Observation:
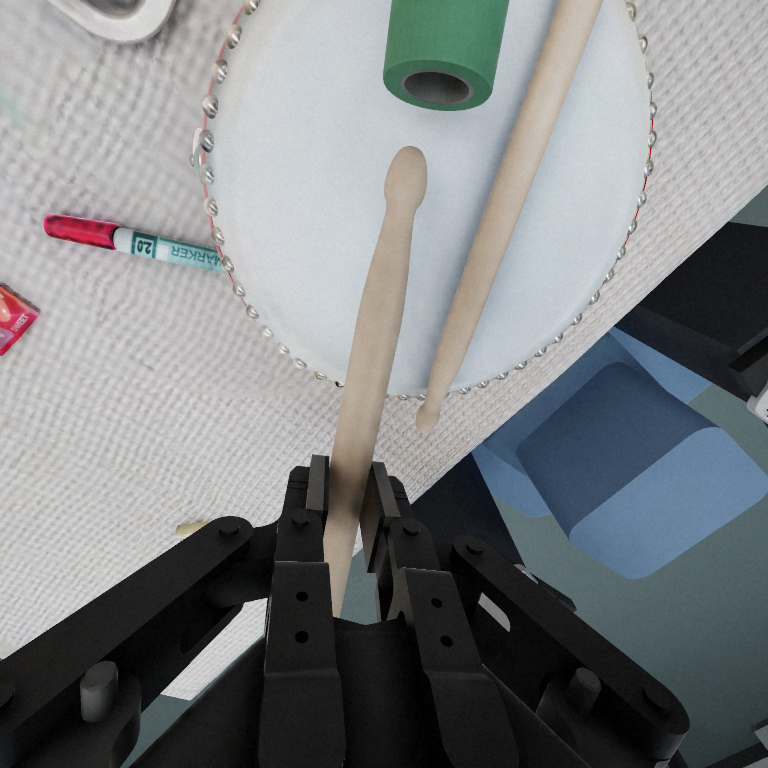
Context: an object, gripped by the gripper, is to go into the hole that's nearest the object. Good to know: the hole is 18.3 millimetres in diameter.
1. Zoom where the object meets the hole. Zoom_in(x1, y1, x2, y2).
zoom_in(250, 0, 620, 370)
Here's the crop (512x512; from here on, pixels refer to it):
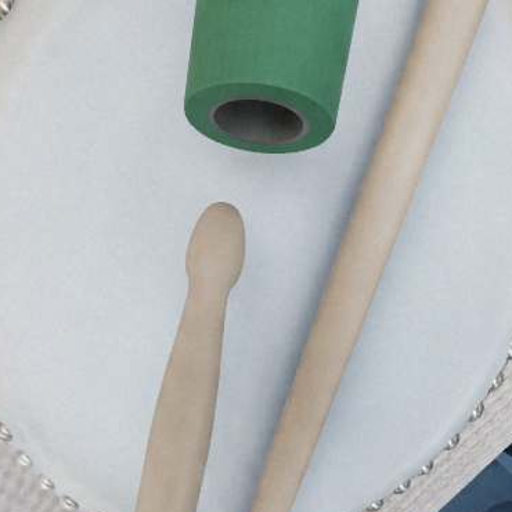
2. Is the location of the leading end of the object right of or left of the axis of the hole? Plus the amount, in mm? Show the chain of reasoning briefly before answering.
Leading end at (225, 204), hole at (258, 122)
Gap along the axis ≈ 13.1 mm
Pushed straight in, it lands at (235, 136)
Its miss has a component of 20.6 px left
Scale that way ≈ 4.79 px/mm
Offset = 20.6 / 4.79 = 4.3 mm
Answer: 4.3 mm left
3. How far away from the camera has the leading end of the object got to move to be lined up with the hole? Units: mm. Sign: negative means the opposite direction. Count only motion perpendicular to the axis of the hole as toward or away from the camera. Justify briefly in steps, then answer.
Leading end at (225, 204), hole at (258, 122)
Gap along the axis ≈ 13.1 mm
Pushed straight in, it lands at (235, 136)
Its miss has a component of 17.1 px away from the camera
Scale that way ≈ 2.1 px/mm
Offset = 17.1 / 2.1 = 8.1 mm
Answer: -8.1
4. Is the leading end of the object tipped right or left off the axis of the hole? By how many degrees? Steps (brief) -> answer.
Leading end at (225, 204)
50 mm back along its center line: (182, 427)
If it were straight, that would be at (192, 429)
The difference has a component of 10.5 px left
At about 4.05 px/mm, that's 10.5 / 4.05 = 2.6 mm
Its rear end leans asin(2.6 / 50) = 3° that way, so its leading end points right
Answer: 3° right
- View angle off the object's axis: 74°
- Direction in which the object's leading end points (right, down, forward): [0.19, -0.95, -0.26]
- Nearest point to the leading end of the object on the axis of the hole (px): (246, 195)
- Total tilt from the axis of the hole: 3°
